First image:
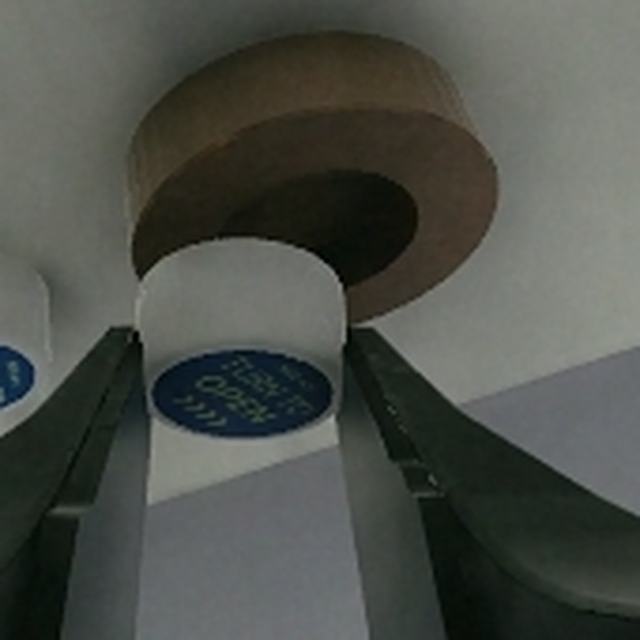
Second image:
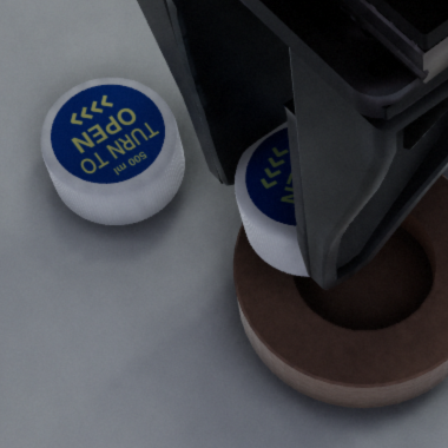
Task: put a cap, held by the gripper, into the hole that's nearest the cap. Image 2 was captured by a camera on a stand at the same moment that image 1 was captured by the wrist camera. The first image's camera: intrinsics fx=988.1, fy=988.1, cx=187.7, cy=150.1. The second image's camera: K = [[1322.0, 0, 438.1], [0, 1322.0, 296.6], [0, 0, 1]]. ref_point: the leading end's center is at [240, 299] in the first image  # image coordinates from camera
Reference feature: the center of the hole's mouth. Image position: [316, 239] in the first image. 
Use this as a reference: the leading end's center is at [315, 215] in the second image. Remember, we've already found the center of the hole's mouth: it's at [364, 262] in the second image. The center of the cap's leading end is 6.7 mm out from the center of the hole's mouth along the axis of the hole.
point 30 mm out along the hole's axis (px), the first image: [367, 421]
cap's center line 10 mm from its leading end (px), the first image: [241, 358]
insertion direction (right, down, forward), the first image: [-0.13, -0.73, 0.67]
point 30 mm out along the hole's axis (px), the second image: [367, 202]
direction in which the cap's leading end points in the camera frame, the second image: [0.03, 0.47, 0.88]
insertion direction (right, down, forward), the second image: [-0.07, 0.37, 0.93]
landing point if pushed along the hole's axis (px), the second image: [315, 228]
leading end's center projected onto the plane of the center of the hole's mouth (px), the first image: [232, 262]
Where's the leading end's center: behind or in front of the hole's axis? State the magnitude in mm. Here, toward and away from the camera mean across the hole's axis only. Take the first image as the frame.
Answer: 1.0 mm behind
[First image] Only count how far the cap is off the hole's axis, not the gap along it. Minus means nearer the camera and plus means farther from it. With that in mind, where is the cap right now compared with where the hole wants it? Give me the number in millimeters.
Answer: +1.0 mm
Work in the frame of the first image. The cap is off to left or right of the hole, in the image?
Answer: Left
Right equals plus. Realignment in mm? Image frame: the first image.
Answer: 13.2 mm
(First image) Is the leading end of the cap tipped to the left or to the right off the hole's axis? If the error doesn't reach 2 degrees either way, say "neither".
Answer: right
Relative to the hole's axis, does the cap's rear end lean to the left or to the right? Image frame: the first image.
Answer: left
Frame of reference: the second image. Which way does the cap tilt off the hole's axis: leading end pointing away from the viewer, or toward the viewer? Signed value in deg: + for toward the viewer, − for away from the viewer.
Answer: 6.5
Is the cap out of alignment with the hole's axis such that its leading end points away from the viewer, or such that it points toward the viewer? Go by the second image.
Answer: toward
